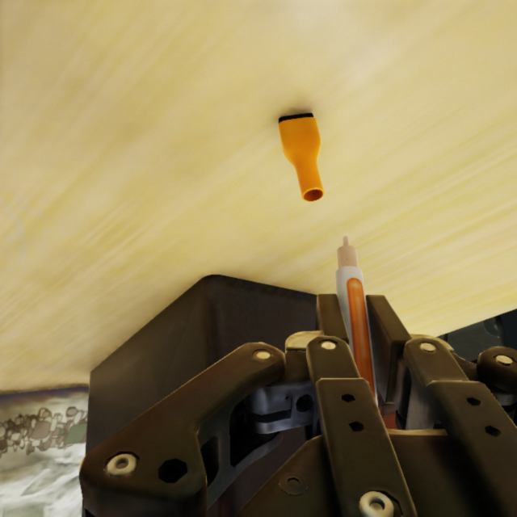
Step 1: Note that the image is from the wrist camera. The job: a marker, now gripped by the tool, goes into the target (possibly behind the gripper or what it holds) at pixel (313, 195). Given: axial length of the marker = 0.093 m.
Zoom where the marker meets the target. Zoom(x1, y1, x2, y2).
zoom(210, 90, 430, 310)
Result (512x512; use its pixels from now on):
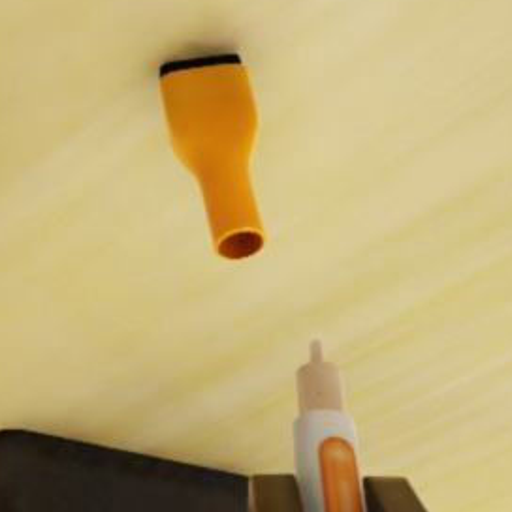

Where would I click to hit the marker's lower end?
(314, 340)

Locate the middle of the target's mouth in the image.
(240, 245)

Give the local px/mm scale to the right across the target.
5.2

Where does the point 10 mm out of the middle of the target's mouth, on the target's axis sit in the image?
(250, 287)

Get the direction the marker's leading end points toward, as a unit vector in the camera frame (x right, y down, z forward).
[0.04, -0.82, 0.57]

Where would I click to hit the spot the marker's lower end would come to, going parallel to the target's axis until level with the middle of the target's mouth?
(280, 209)

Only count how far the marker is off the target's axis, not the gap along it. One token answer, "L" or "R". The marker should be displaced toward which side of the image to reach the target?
L

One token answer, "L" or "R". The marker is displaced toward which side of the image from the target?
R

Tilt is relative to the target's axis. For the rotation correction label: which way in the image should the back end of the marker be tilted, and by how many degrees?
Right, 8°

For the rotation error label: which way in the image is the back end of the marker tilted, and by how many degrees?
Left, 8°

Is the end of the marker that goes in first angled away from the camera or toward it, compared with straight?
away

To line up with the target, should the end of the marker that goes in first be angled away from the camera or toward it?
toward

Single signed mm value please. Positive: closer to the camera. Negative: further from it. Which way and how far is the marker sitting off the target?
8

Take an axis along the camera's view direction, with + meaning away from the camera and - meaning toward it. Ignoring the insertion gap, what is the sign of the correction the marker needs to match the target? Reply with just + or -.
+

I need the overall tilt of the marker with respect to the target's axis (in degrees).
11
